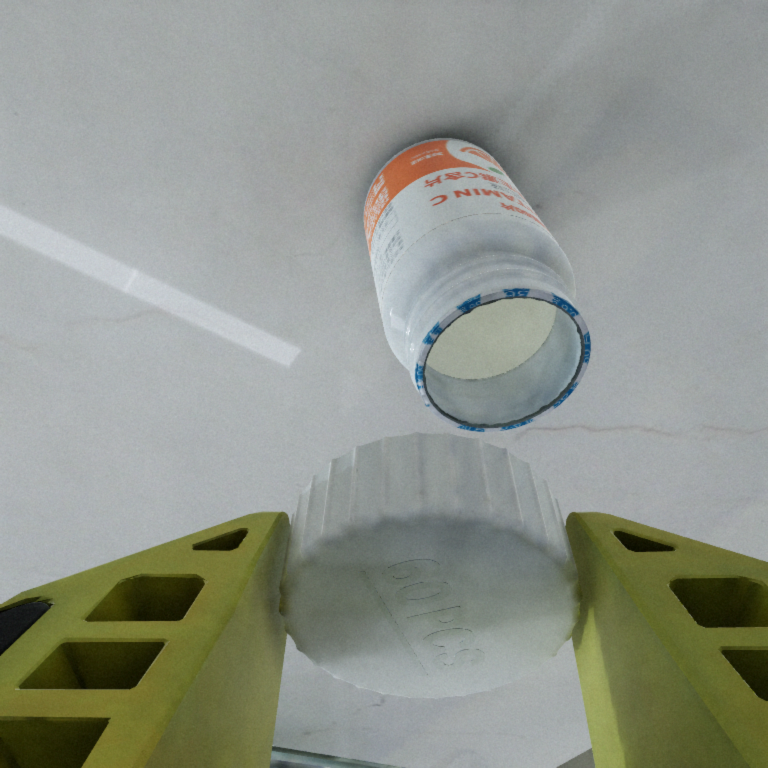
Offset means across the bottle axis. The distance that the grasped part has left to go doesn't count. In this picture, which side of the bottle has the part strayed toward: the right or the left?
It has strayed toward the left.

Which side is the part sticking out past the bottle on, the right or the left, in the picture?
left

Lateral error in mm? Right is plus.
-22 mm

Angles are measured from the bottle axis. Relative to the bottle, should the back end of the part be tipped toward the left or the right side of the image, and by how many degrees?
Toward the right side, 6 degrees

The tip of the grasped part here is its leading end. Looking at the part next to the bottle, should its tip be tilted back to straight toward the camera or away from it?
Its tip should be tilted back toward the camera.

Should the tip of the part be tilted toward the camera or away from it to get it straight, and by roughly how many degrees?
Toward the camera, 7°

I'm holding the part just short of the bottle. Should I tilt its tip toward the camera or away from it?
Toward the camera.
